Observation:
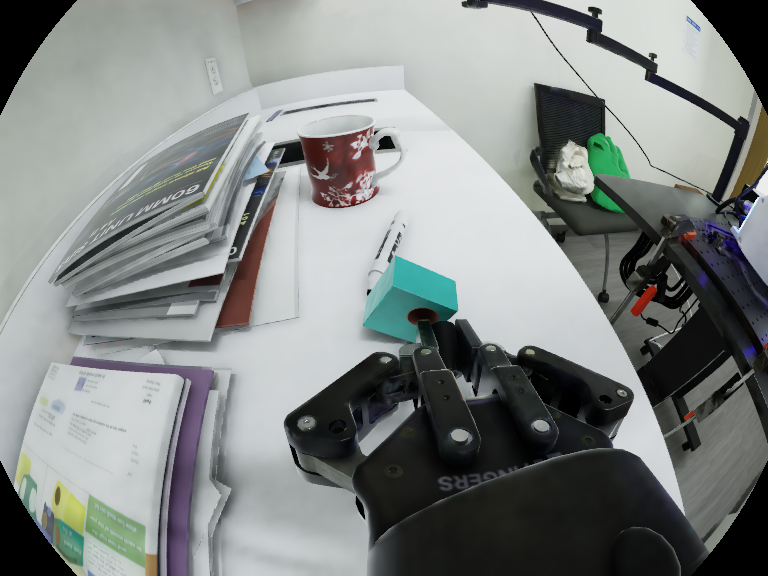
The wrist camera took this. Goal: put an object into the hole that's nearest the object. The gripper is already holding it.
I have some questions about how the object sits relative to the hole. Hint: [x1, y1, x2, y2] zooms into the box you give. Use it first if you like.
[380, 280, 500, 400]
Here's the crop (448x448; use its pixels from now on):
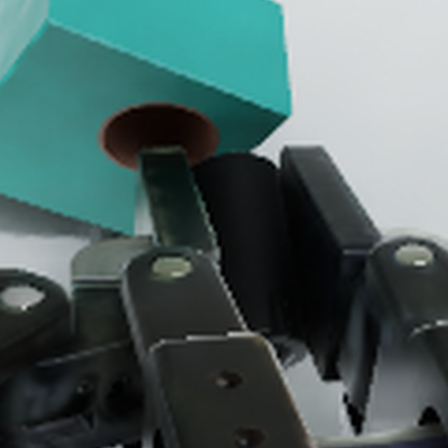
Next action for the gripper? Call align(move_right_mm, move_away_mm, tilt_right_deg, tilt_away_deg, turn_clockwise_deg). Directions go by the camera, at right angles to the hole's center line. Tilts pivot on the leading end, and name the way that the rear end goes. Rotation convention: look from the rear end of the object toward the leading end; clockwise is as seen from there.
align(-11.8, -2.6, -5, -5, 0)
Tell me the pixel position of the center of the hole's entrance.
(158, 139)
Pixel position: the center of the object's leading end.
(229, 176)
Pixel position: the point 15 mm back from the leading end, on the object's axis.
(240, 258)
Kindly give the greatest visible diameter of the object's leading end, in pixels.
100
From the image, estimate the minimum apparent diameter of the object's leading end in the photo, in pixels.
49
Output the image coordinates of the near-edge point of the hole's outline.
(156, 104)
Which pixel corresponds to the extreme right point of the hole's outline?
(214, 138)
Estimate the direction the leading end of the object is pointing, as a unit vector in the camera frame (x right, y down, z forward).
[-0.01, -0.78, 0.62]
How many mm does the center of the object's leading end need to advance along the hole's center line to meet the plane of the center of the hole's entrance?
6.1 mm
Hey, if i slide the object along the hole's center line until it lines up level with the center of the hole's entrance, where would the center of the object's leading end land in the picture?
(228, 147)
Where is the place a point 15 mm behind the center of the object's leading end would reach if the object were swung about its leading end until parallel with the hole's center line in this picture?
(232, 255)
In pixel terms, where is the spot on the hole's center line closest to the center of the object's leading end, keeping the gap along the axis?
(158, 169)
